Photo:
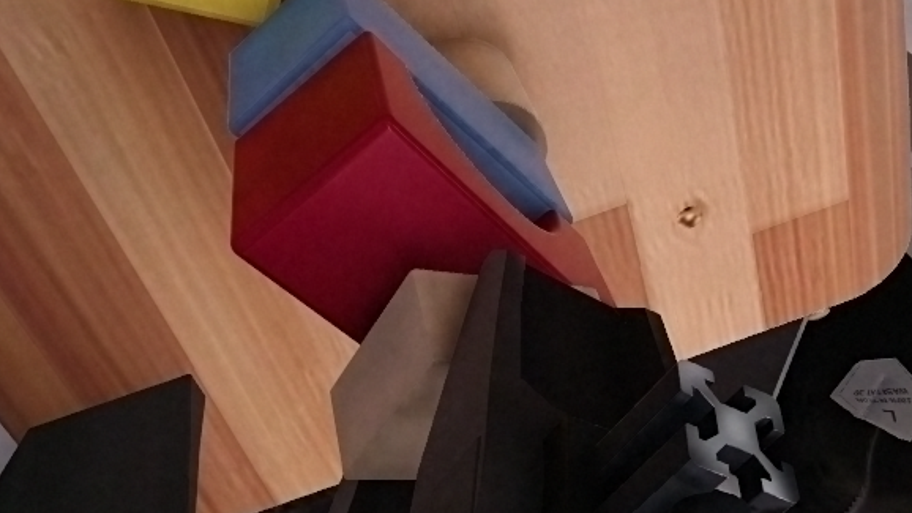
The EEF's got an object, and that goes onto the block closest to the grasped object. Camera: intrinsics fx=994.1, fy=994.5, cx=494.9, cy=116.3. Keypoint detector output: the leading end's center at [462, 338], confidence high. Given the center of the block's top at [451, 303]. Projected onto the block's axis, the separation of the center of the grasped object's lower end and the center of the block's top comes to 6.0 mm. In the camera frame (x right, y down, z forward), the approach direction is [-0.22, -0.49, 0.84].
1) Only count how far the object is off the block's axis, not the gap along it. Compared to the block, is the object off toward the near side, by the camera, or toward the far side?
Toward the far side, 1.6 mm.

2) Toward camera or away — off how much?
1.6 mm away from the camera.

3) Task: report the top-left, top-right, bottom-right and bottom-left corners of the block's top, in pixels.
[226, 253], [390, 117], [638, 345], [498, 449]

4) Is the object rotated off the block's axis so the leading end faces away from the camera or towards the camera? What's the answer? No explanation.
Towards

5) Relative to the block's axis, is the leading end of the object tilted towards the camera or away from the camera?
Towards

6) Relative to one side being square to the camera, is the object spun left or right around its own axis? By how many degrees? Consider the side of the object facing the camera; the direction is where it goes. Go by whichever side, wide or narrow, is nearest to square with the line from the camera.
35 deg right

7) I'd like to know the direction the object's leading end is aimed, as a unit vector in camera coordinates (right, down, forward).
[-0.26, -0.70, 0.67]

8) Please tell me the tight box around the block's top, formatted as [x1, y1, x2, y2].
[226, 117, 638, 449]

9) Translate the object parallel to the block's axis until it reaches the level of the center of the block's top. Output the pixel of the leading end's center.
[454, 311]

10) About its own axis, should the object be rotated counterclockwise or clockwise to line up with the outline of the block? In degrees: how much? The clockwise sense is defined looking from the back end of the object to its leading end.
27 deg clockwise

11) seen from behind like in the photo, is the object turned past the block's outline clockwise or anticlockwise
anticlockwise

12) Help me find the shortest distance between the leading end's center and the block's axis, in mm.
1.6
